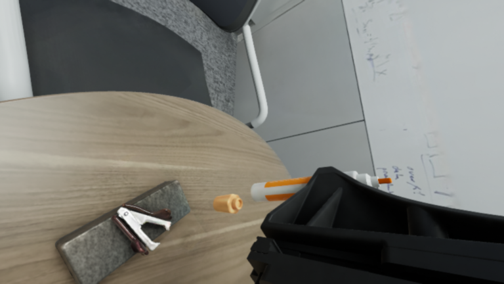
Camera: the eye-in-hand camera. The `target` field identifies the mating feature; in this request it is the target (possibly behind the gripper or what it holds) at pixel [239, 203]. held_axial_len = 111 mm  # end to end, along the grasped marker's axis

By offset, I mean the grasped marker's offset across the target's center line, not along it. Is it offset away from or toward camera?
Away

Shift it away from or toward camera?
Toward

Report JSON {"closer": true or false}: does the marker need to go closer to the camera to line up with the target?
{"closer": true}

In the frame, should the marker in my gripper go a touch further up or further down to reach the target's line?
down

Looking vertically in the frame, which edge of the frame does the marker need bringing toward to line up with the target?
The bottom edge

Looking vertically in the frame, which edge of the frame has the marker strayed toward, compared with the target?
The top edge

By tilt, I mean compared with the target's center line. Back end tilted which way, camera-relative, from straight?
Toward the camera.

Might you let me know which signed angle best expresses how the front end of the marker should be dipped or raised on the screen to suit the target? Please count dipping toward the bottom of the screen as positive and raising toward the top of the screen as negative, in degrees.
-2°

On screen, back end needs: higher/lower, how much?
Lower, 2°
